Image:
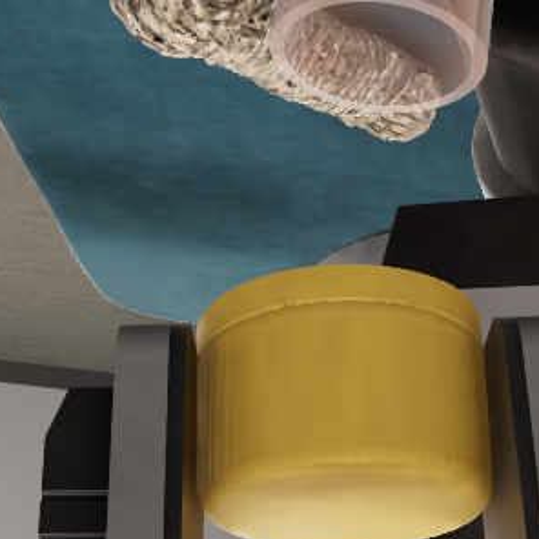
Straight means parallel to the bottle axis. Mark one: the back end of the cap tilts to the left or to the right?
right
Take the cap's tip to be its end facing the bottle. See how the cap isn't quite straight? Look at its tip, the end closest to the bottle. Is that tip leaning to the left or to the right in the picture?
Left
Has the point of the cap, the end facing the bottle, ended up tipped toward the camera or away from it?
Away from it
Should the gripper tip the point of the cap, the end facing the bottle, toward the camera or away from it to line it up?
Toward the camera
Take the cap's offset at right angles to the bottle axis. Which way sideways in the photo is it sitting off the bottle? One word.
left
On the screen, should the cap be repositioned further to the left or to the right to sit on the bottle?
It should be repositioned further to the right.
